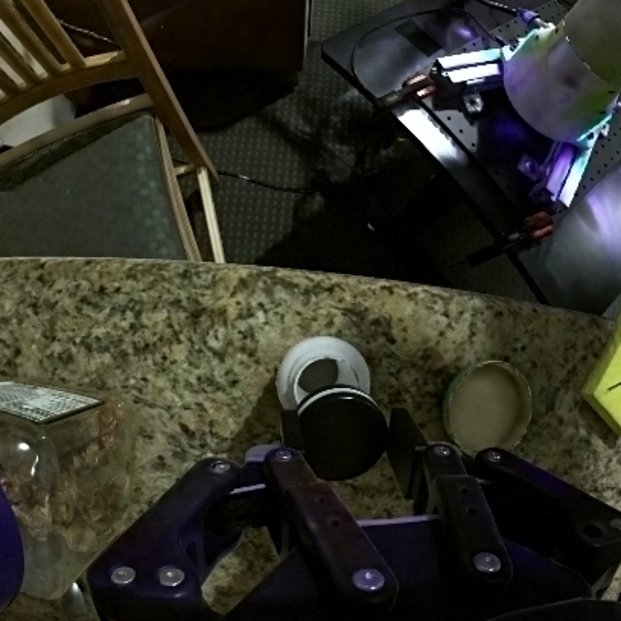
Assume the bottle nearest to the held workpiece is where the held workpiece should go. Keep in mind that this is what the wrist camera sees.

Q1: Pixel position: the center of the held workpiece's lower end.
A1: (335, 427)

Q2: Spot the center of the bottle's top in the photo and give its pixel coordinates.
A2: (327, 388)

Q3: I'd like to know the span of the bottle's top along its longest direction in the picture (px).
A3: 67 px

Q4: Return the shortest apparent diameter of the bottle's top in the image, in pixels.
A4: 65 px

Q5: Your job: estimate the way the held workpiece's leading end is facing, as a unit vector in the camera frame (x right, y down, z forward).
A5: [-0.06, -0.29, 0.96]

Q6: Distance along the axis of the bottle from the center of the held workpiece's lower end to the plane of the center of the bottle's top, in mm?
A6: Can't tell exactly when looking along the axis: about 1 to 22 mm. A look from the side would settle it.

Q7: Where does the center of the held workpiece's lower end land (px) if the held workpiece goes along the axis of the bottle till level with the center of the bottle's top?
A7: (331, 418)

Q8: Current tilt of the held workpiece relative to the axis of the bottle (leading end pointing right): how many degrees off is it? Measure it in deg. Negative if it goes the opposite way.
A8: -5.3

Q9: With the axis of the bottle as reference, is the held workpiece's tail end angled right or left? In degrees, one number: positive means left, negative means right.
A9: -5.3

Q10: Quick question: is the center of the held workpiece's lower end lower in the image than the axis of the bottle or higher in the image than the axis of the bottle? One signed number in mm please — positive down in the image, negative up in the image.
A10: +14.4

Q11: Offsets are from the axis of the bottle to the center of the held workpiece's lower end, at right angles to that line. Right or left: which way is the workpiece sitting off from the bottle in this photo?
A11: right

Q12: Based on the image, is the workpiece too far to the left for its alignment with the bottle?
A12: No

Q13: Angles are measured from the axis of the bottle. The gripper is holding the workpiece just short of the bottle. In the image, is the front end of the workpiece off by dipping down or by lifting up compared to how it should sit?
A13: up

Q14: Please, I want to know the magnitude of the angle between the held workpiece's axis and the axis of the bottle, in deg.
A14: 14.2 degrees
